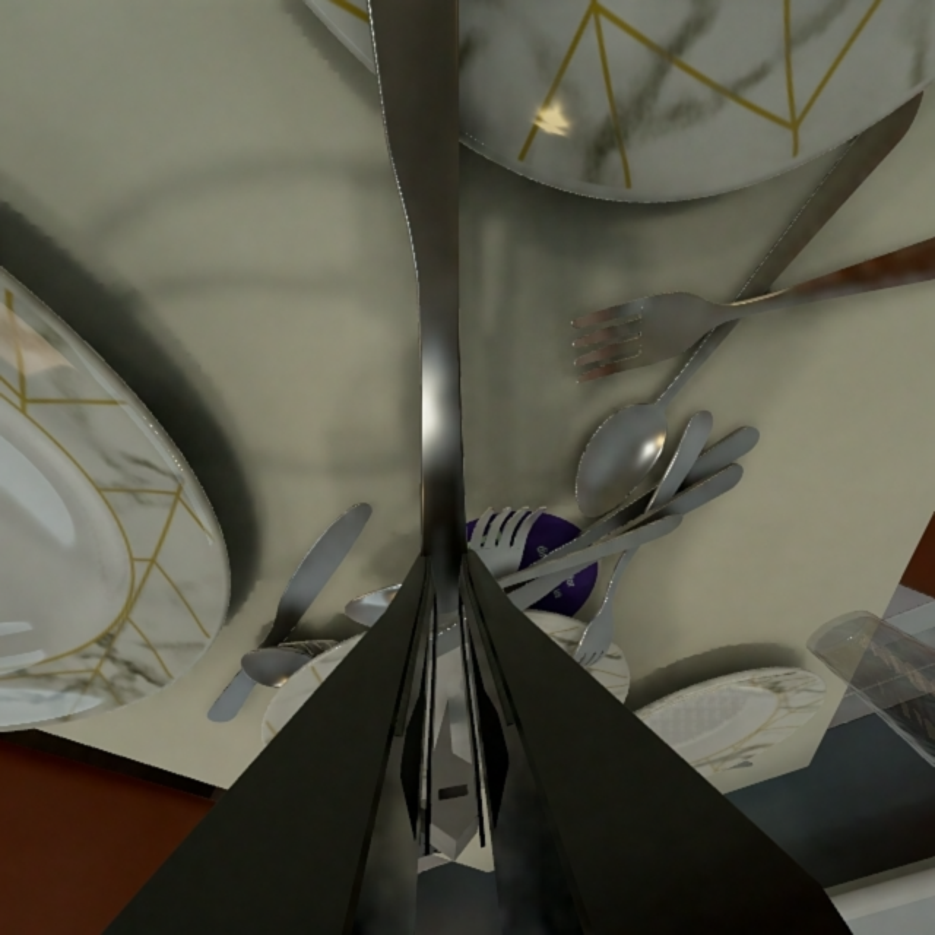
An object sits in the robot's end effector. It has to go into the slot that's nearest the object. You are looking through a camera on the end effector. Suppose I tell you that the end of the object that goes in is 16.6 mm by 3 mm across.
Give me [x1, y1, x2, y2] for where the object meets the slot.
[310, 340, 830, 860]
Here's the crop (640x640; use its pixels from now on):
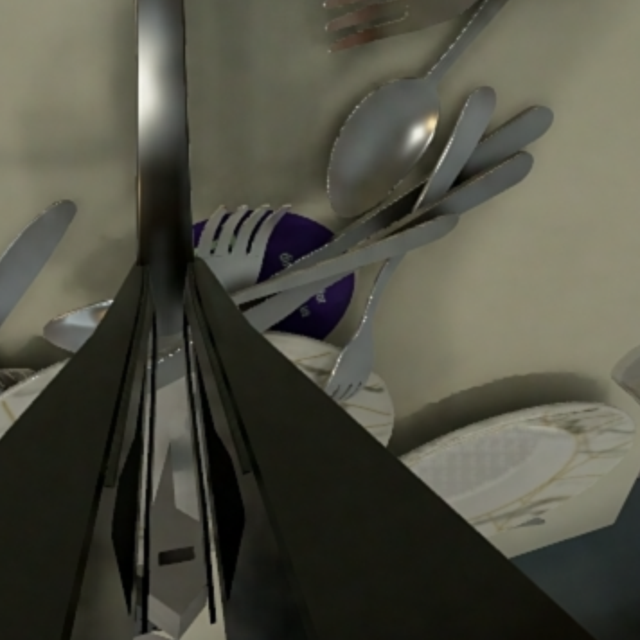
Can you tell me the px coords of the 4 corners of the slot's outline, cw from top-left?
[157, 552], [194, 545], [195, 559], [158, 566]
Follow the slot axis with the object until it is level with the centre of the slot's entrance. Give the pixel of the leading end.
[164, 539]
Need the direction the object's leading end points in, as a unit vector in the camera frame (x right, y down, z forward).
[0.00, 0.94, 0.35]
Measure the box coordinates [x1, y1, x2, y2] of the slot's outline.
[157, 545, 195, 566]
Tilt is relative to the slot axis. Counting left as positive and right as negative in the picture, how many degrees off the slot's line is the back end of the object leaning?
3°
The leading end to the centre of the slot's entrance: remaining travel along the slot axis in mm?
Unclear when looking along the axis: roughly 138 to 164 mm. A look from the side would settle it.
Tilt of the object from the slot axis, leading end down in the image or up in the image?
Down
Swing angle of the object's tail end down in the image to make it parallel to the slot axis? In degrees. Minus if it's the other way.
5
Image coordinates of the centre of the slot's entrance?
[176, 555]
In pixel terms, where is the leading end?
[168, 331]
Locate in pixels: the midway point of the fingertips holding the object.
[166, 277]
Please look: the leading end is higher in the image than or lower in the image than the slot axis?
Higher
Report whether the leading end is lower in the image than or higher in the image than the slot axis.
Higher
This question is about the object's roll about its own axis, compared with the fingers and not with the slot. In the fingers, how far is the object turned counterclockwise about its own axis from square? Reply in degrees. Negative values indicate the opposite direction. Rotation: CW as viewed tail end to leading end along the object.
2
